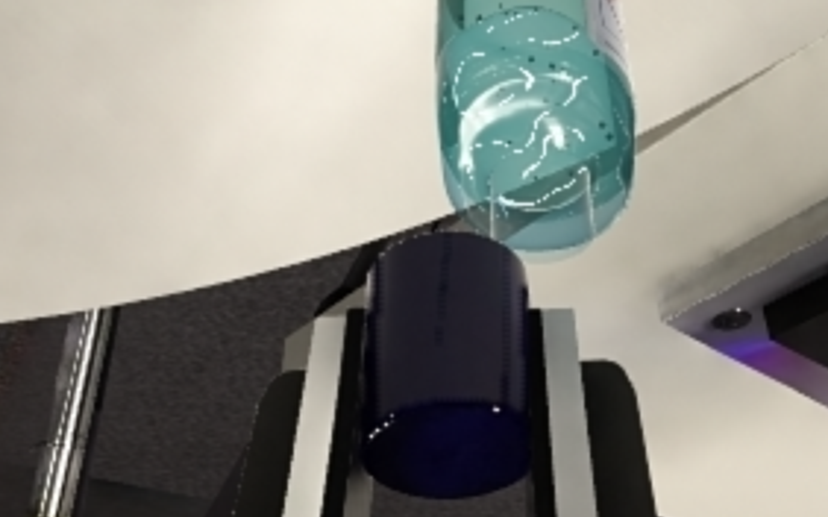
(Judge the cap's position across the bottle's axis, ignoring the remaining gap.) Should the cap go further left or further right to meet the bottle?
right
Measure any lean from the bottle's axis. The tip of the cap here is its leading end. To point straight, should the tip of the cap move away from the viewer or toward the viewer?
toward
